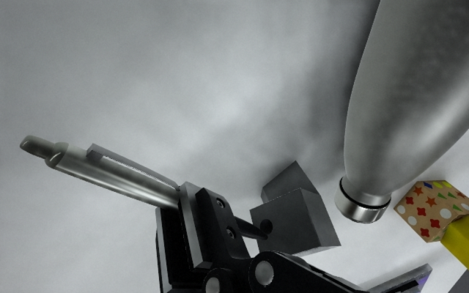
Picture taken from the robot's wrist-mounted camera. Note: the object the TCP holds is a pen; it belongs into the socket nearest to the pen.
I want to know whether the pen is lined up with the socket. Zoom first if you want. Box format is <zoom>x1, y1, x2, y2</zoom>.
<zoom>220, 193, 320, 293</zoom>
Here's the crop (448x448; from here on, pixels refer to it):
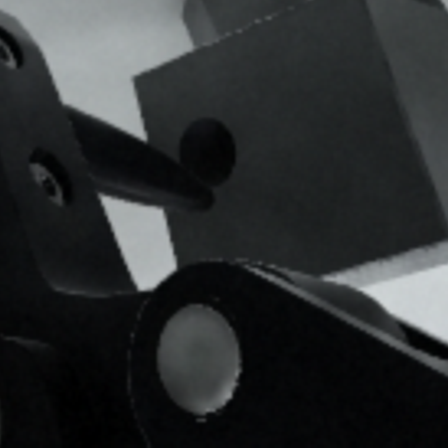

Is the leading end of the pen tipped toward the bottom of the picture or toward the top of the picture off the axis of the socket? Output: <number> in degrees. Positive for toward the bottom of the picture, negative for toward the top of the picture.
10

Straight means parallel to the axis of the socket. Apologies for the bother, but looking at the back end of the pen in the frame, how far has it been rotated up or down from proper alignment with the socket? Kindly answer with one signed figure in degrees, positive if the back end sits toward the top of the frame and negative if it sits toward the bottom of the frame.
+10°
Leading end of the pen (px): [206, 199]
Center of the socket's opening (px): [206, 152]
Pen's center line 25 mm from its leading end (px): [112, 161]
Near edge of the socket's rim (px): [236, 153]
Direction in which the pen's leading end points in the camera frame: [0.59, 0.46, 0.66]
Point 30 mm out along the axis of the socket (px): [87, 142]
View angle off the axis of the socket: 32°
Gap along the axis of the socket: 3.5 mm
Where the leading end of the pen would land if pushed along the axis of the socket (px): [218, 199]
